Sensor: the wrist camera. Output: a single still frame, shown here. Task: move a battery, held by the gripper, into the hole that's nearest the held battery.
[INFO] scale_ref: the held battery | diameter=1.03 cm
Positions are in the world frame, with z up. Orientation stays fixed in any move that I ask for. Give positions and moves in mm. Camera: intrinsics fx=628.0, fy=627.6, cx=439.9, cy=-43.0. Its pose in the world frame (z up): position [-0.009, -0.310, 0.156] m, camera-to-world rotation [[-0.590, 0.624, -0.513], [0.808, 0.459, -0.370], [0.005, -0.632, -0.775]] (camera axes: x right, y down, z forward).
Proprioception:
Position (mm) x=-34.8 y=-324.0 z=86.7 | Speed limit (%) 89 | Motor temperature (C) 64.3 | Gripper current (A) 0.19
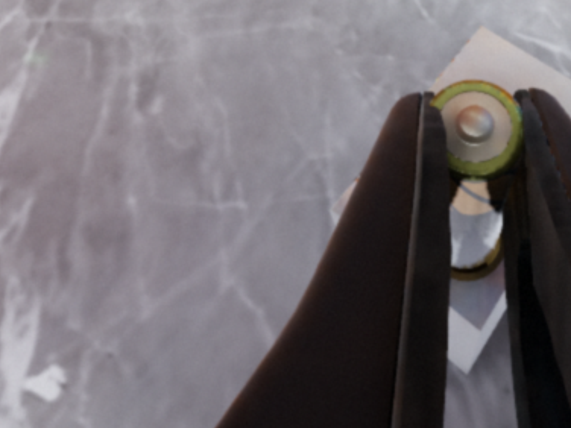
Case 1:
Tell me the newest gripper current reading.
0.19 A

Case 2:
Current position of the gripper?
x=-34.8 y=-324.0 z=86.7

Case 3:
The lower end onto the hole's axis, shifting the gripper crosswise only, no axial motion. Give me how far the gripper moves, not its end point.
x=-0.4 y=0.1 z=0.0

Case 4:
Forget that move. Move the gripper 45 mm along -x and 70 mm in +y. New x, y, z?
x=-79.8 y=-254.0 z=86.7
